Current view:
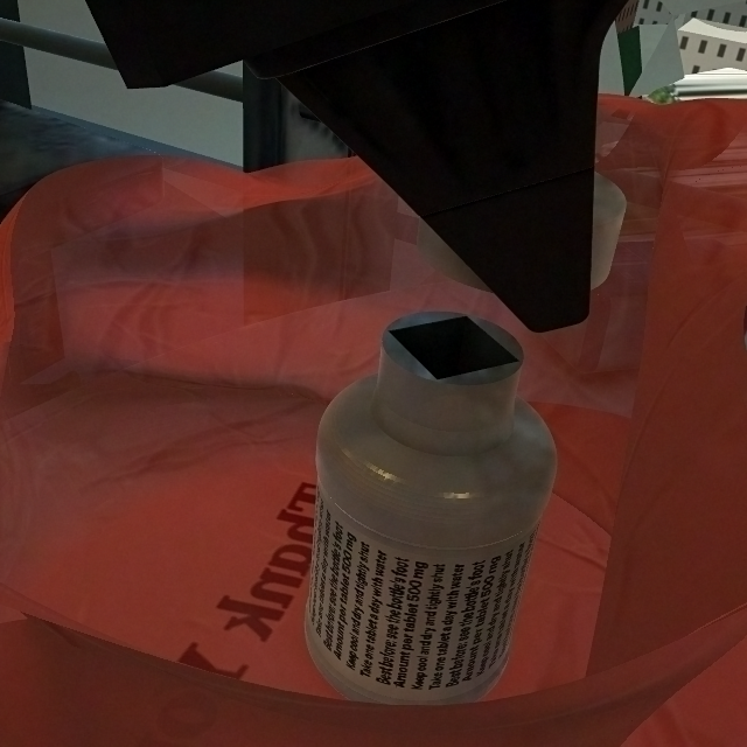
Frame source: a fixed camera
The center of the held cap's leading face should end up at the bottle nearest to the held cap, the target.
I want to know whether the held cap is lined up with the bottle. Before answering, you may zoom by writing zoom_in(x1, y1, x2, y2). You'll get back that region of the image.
zoom_in(340, 160, 710, 530)
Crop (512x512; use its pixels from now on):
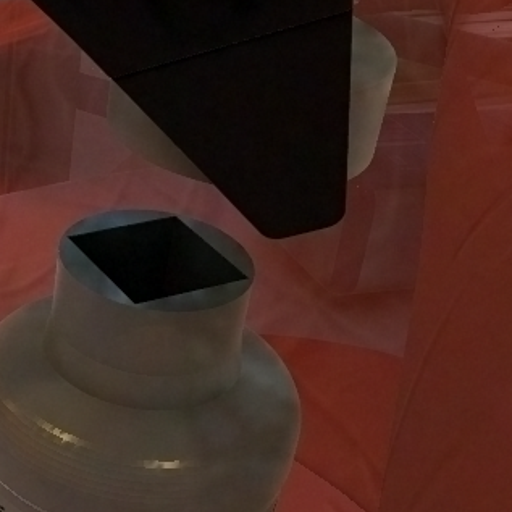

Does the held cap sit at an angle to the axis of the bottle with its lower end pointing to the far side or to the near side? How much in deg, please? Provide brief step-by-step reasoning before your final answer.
If it were straight, the held cap would be seen about 67° from end-on
It's seen about 65° from end-on
Its top leans 67 - 65 = 2° to the near side, so its lower end points to the far side
Answer: 2 deg to the far side

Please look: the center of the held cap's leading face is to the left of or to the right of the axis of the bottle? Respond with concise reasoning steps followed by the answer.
Lower end at (239,126), bottle at (156,256)
Gap along the axis ≈ 23.4 mm
Pushed straight on, it lands at (213,261)
Its miss has a component of 57.3 px right
Scale that way ≈ 6.36 px/mm
Offset = 57.3 / 6.36 = 9.0 mm
Answer: right
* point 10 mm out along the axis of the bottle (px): (165,200)
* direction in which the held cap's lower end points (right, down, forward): [-0.08, 0.83, 0.55]
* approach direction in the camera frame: [-0.09, 0.84, 0.53]
